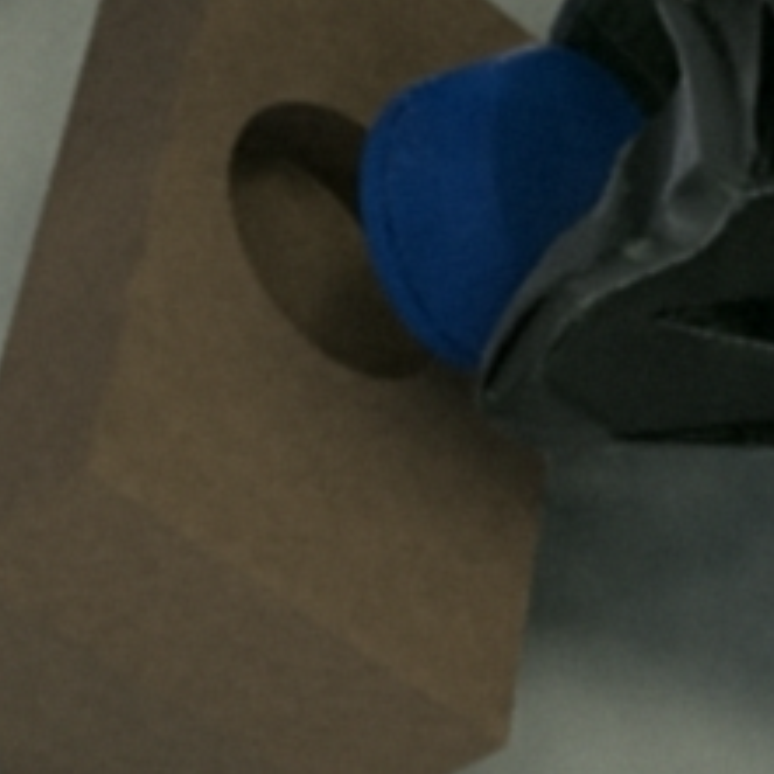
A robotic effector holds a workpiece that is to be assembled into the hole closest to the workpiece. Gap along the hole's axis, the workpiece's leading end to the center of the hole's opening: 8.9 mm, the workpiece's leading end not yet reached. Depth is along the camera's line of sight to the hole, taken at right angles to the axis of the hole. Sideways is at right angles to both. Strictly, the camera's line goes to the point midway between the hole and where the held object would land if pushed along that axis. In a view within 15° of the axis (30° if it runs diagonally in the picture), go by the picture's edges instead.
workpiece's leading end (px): (462, 226)
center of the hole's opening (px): (347, 239)
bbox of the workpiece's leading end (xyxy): [360, 81, 559, 372]
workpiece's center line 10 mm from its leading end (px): (541, 202)
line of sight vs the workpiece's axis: 51.5 degrees
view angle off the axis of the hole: 52.5 degrees
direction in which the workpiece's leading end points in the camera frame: [-0.76, 0.20, 0.61]
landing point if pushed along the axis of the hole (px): (401, 266)

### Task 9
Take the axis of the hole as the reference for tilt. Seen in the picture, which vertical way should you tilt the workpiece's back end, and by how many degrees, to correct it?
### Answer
Up, 12.2°

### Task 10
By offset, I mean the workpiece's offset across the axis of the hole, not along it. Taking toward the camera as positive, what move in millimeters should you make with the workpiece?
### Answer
4.9 mm

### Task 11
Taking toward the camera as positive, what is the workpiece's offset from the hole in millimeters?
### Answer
-4.9 mm
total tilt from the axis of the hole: 12.8 degrees
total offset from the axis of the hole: 7.1 mm
